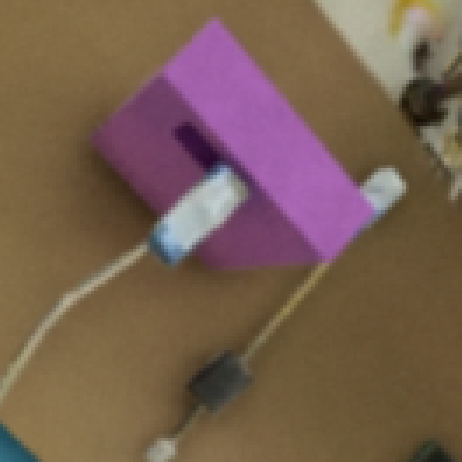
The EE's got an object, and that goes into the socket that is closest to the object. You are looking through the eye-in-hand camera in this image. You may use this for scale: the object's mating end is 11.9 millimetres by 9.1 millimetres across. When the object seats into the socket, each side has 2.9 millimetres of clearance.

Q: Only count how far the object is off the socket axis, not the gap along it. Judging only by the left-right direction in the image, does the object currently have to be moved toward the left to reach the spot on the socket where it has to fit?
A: Yes
